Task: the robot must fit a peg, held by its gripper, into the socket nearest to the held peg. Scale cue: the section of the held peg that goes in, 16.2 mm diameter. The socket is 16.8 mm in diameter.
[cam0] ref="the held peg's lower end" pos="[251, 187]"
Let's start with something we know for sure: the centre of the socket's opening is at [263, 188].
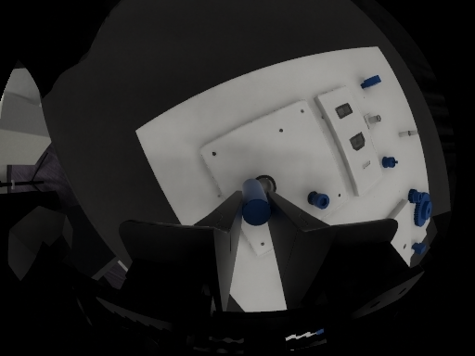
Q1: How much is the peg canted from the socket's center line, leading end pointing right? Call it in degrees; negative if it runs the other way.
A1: 6
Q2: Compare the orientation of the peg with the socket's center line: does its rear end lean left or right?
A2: left
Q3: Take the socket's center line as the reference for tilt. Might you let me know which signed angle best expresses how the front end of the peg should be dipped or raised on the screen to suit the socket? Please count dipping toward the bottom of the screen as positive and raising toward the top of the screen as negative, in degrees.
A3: +10°
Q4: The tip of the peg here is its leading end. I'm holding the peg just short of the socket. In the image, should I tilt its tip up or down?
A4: Down
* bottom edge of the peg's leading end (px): [251, 197]
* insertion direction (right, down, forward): [-0.08, -0.05, 1.00]
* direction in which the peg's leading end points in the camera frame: [0.02, -0.21, 0.98]
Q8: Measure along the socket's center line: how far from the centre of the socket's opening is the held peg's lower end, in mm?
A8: Can't tell exactly when looking along the axis: probably 0 to 12 mm. A side view would settle it.
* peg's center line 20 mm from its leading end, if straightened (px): [256, 190]
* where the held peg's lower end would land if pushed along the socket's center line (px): [251, 187]
